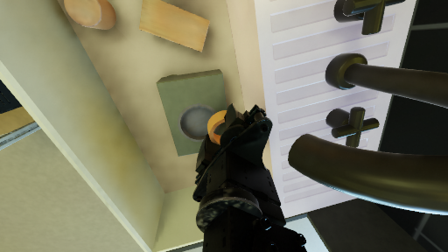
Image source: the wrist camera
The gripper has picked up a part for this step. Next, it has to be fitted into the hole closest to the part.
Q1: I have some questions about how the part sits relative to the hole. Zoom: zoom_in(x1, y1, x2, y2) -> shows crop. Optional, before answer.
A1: zoom_in(140, 50, 300, 210)
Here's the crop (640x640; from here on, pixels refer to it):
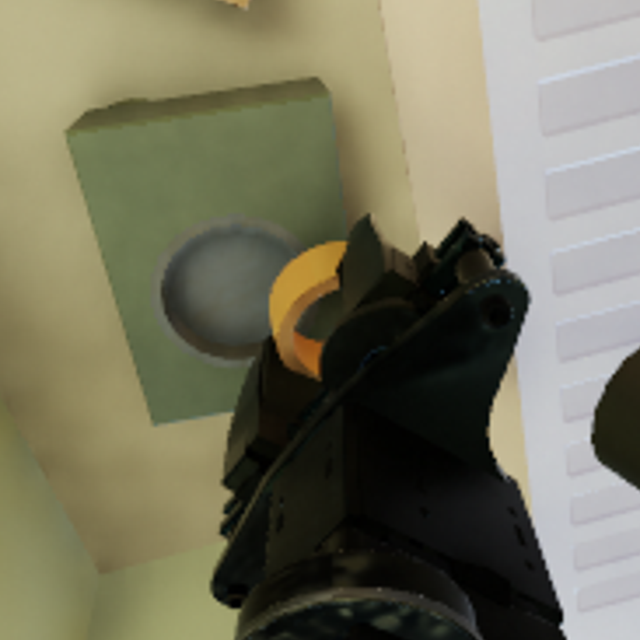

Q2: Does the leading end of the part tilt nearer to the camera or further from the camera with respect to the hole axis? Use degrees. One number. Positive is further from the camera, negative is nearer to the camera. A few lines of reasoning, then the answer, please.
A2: If it were straight, the part would be seen about 27° from end-on
It's seen about 39° from end-on
Its rear end leans 39 - 27 = 12° further from the camera, so its leading end points nearer to the camera
=> -12

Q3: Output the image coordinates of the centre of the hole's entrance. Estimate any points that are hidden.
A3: [237, 295]

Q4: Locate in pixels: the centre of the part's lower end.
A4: [337, 300]

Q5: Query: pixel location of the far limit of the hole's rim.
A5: [249, 358]

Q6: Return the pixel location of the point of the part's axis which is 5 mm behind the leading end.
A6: [341, 310]

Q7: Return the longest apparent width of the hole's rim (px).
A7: 149

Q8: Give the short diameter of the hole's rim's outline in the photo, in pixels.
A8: 133

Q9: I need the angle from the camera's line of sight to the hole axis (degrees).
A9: 25

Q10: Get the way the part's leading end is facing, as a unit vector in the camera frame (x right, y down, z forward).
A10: [-0.22, -0.59, 0.77]

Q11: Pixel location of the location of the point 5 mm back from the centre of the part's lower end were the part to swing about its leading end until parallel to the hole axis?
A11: [339, 307]

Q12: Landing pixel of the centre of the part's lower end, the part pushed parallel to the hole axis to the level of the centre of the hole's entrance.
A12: [332, 285]
